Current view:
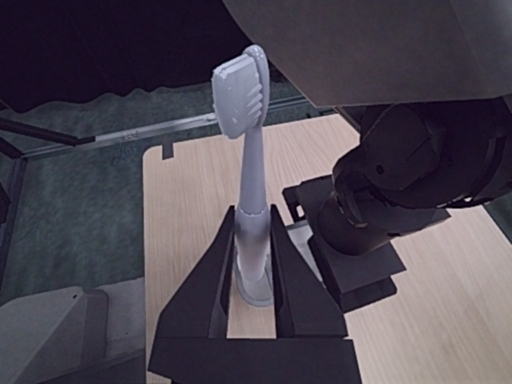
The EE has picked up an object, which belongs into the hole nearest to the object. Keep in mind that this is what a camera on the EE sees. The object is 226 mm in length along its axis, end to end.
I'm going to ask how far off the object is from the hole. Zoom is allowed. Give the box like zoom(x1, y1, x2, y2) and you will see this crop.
zoom(210, 230, 330, 350)
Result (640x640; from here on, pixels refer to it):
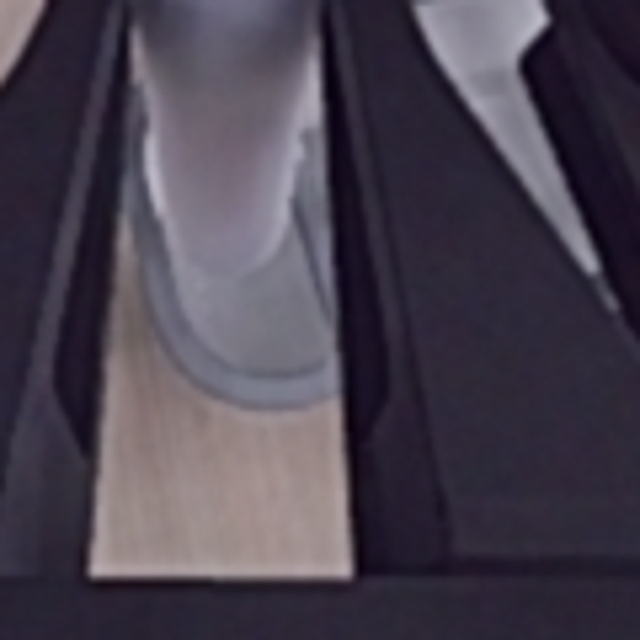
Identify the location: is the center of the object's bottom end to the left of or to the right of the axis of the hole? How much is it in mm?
0.2 mm left
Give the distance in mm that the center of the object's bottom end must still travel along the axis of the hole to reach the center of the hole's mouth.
Unclear when looking along the axis: about 5 to 34 mm. A look from the side would settle it.
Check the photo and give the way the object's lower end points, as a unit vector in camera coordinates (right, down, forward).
[-0.02, 0.54, 0.84]
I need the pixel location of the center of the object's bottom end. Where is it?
(225, 216)
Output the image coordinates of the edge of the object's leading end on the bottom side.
(224, 279)
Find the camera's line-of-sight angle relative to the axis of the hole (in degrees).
9
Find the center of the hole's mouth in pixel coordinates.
(226, 216)
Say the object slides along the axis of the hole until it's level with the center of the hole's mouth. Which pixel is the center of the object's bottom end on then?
(225, 225)
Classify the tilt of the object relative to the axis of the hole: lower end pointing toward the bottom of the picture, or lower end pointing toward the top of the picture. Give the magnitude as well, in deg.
5° down
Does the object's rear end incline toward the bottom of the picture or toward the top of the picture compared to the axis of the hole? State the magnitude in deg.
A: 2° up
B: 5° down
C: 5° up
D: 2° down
C
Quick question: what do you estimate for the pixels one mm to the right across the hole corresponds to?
4.7
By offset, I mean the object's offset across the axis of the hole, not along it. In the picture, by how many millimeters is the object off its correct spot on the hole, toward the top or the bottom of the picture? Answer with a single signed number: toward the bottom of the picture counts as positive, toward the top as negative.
+1.8 mm
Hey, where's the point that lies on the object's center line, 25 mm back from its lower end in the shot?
(225, 182)
